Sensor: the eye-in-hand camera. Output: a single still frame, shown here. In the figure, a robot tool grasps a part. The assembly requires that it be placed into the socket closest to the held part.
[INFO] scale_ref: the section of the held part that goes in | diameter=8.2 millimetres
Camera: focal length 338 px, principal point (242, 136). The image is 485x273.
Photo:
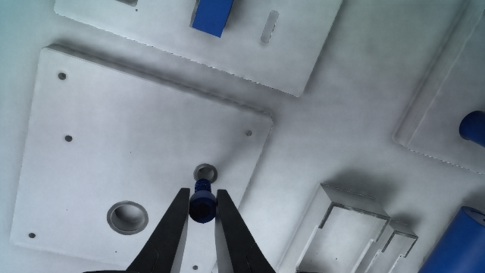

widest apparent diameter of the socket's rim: 17 px
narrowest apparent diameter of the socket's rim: 15 px
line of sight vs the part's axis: 22°
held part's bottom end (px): (202, 185)
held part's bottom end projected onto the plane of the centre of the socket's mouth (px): (202, 181)
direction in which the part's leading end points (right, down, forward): [-0.11, -0.25, 0.96]
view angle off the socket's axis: 28°
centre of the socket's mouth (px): (205, 174)
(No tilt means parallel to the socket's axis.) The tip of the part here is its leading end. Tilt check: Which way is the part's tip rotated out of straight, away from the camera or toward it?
The tip is rotated 8° away from the camera.
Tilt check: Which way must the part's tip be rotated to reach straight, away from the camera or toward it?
The tip must be rotated 8° toward the camera.
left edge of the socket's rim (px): (197, 174)
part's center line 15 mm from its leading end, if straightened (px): (203, 201)
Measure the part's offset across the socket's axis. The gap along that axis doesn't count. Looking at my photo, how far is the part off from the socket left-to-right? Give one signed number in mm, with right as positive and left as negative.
-2 mm
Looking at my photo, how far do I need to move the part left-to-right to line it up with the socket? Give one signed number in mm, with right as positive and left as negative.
+2 mm
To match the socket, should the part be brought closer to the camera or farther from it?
Closer
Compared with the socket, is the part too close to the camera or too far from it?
Too far
